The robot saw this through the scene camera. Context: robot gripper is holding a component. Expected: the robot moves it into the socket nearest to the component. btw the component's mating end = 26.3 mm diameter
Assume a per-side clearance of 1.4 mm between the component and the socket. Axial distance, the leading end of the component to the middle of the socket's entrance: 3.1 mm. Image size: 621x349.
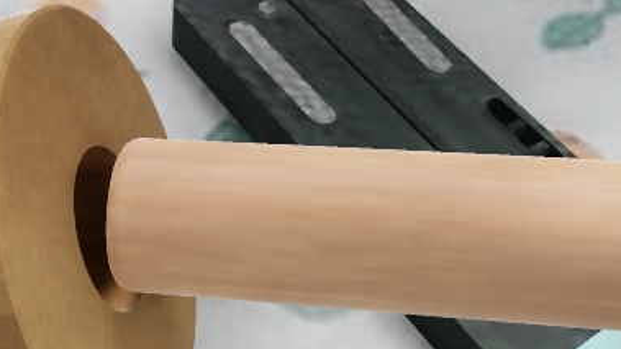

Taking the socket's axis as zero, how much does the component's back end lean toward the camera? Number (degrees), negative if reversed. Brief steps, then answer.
If it were straight, the component would be seen about 67° from end-on
It's seen about 77° from end-on
Its back end leans 77 - 67 = 10° away from the camera, so its leading end points toward the camera
Answer: -10
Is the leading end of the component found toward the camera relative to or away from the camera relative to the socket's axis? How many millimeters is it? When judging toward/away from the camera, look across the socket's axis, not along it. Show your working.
Leading end at (121, 214), socket at (113, 228)
Gap along the axis ≈ 3.1 mm
Pushed straight in, it lands at (104, 217)
Its miss has a component of 5.9 px toward the camera
Scale that way ≈ 2.37 px/mm
Offset = 5.9 / 2.37 = 2.5 mm
Answer: toward, 2.5 mm
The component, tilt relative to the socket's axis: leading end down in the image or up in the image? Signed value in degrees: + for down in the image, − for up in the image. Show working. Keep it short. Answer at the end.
Leading end at (121, 214)
50 mm back along its center line: (420, 233)
If it were straight, that would be at (413, 159)
The difference has a component of 75.3 px down in the image
At about 6.3 px/mm, that's 75.3 / 6.3 = 12.0 mm
Its back end leans asin(12.0 / 50) = 14° that way, so its leading end points up in the image
Answer: -14
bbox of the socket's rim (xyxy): [73, 146, 147, 312]
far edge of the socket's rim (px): (144, 222)
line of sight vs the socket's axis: 66°
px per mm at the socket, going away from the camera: 2.3
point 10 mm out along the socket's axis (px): (166, 218)
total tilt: 17°
